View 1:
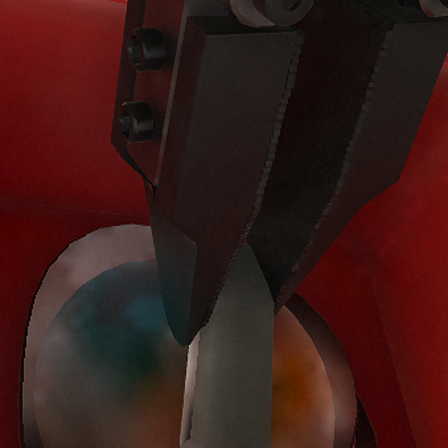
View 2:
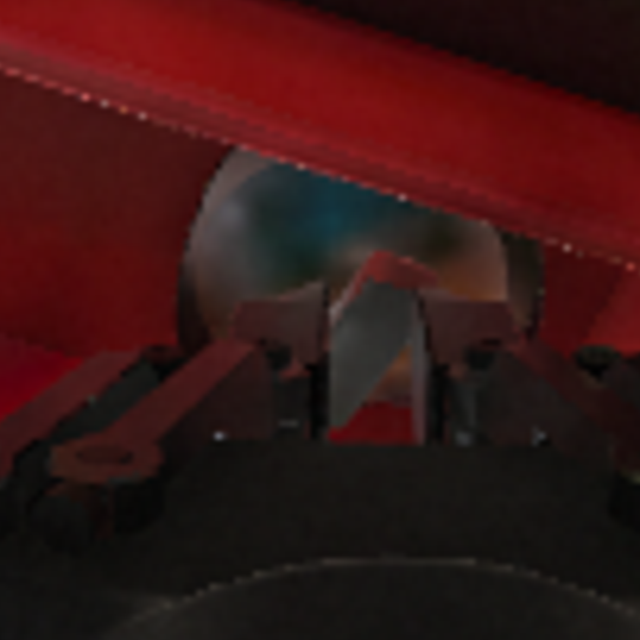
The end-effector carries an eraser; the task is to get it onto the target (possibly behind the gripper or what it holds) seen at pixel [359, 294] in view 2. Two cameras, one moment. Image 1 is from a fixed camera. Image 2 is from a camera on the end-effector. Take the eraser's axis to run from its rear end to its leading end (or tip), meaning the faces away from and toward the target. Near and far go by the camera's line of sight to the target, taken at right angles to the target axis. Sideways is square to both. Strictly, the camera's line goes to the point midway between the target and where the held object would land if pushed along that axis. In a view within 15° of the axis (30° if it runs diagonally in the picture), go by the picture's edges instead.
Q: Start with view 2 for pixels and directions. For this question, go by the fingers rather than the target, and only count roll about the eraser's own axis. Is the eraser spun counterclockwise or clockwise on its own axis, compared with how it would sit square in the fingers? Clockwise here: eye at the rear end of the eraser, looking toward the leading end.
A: clockwise
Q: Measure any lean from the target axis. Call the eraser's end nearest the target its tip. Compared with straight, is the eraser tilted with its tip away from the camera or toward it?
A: It's tilted with its tip toward the camera.
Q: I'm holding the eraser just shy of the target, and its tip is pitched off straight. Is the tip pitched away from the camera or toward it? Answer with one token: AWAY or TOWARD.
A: TOWARD
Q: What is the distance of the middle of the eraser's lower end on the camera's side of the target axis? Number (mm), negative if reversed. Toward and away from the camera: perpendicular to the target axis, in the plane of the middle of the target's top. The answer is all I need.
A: -0.2
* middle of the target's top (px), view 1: (205, 376)
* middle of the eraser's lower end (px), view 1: (221, 355)
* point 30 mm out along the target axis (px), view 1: (266, 287)
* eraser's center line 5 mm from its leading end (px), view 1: (231, 345)
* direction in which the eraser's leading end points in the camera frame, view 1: [-0.35, 0.53, 0.77]
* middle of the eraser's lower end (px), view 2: (358, 324)
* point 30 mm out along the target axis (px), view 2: (358, 400)
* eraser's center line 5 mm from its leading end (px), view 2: (357, 344)
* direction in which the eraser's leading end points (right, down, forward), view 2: [0.05, -0.51, 0.86]
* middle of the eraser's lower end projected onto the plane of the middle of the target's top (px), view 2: (358, 295)
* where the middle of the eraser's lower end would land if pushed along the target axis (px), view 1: (205, 378)
